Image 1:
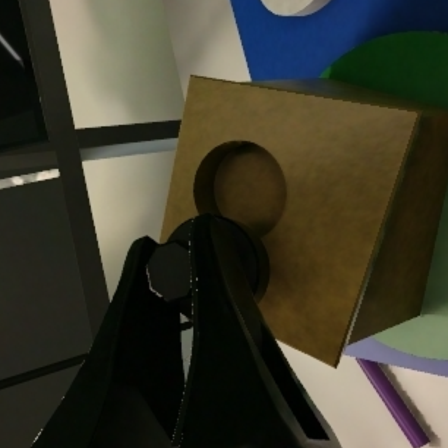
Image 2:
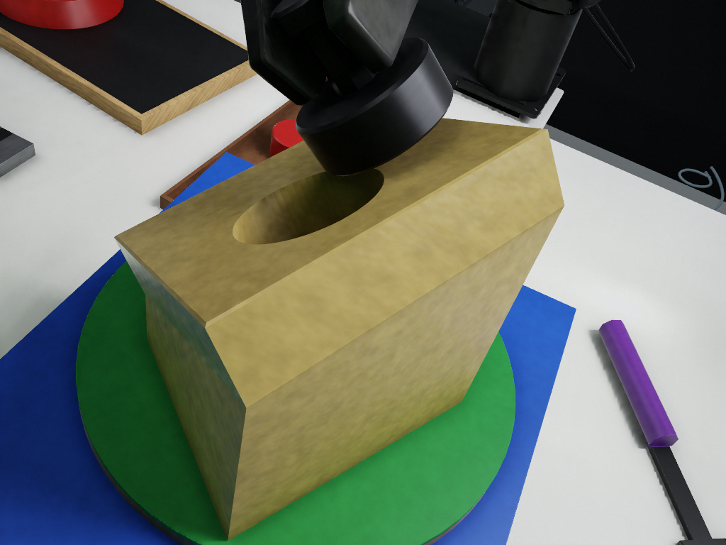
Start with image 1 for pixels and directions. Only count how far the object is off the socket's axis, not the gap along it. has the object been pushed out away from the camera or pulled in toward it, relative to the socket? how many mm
pushed out away from the camera, 15.4 mm
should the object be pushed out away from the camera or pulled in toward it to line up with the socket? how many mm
pulled in toward the camera, 15.4 mm
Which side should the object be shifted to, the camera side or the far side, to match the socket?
The camera side, 15.4 mm.
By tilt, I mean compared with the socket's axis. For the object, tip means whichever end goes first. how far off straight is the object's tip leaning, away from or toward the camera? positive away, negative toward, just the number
+9.5°
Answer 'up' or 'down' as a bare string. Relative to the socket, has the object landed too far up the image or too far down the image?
down
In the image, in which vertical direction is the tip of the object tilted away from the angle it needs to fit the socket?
Down
